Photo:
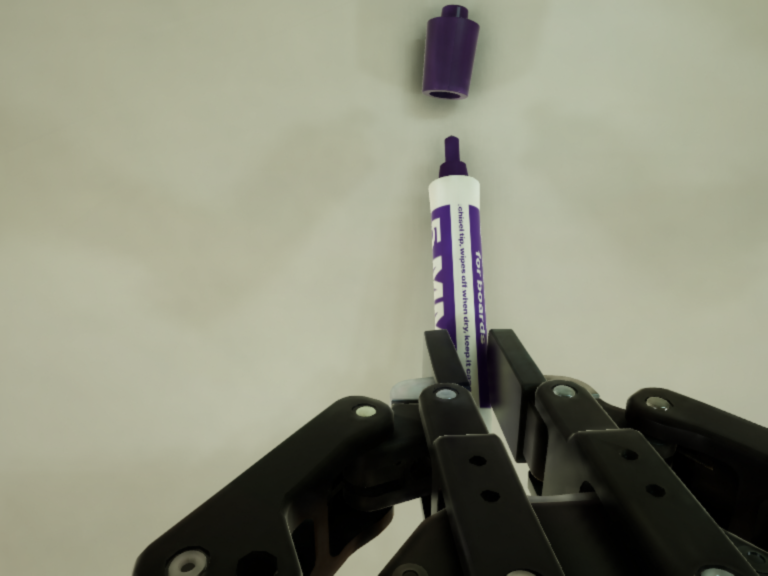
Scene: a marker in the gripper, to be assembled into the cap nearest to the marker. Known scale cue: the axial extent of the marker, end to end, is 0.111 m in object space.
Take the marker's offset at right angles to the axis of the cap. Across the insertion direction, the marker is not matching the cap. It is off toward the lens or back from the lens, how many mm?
Toward the lens, 7.6 mm.
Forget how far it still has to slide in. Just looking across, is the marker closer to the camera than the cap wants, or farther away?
closer
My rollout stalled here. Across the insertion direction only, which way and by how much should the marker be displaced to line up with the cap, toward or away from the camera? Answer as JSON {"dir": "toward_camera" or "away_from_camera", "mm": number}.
{"dir": "away_from_camera", "mm": 7.6}
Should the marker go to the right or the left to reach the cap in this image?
The left
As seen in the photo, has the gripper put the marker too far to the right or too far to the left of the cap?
It has put it too far to the right.
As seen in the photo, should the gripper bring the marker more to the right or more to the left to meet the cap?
It should bring it more to the left.
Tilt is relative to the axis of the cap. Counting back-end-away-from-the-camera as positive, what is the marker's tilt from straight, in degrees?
-22.3 degrees
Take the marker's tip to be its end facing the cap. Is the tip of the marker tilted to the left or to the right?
The tip is tilted to the left.
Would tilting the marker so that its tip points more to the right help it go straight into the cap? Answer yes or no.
yes
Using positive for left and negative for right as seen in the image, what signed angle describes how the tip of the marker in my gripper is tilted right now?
8.7°
